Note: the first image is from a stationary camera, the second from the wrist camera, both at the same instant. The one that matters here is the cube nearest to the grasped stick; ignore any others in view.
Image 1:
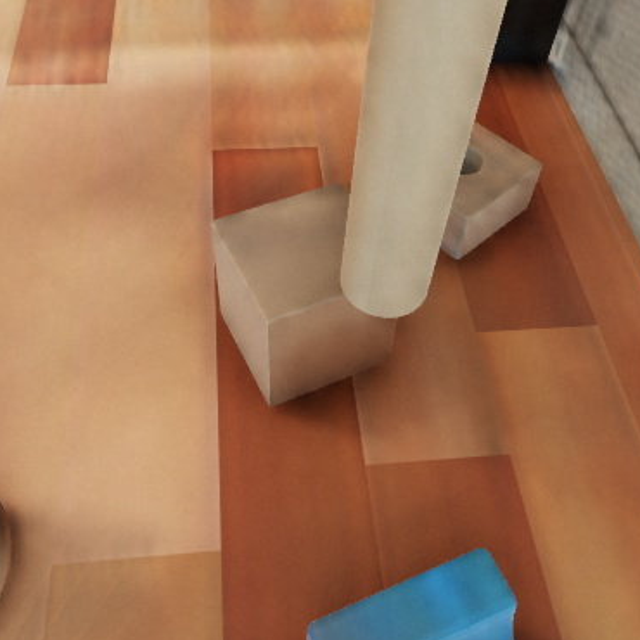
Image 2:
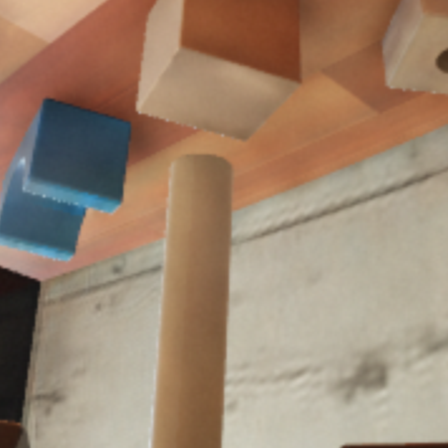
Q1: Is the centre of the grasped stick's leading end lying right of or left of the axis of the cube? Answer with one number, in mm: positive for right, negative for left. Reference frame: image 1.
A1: 14.8
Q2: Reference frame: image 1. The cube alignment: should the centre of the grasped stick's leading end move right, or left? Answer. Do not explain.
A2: left
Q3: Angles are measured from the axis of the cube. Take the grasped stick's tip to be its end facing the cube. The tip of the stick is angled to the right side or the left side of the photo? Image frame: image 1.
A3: It is angled to the left side.
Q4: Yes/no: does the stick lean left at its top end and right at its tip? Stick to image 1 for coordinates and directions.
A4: no
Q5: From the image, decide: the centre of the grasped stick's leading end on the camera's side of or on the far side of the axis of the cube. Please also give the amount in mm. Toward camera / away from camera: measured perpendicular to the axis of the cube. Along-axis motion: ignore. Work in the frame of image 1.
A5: camera's side, 13.8 mm
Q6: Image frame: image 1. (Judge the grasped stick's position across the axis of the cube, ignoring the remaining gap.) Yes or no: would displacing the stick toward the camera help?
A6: No
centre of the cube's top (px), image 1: (306, 245)
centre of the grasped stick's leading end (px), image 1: (383, 284)
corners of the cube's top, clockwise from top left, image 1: (209, 219), (340, 179), (408, 273), (266, 323)
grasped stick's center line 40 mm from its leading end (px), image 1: (427, 86)
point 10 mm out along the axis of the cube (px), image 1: (308, 207)
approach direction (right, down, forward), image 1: [-0.05, 0.58, 0.81]
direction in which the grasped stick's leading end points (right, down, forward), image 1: [-0.08, 0.58, 0.81]
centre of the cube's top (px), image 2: (215, 99)
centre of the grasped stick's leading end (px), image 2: (202, 167)
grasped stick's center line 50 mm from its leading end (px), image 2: (192, 370)
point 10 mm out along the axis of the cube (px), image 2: (213, 137)
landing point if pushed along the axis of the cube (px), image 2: (203, 143)
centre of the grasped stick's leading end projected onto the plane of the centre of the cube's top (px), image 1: (379, 308)
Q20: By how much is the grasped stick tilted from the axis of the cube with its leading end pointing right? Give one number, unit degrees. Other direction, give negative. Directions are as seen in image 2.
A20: -1
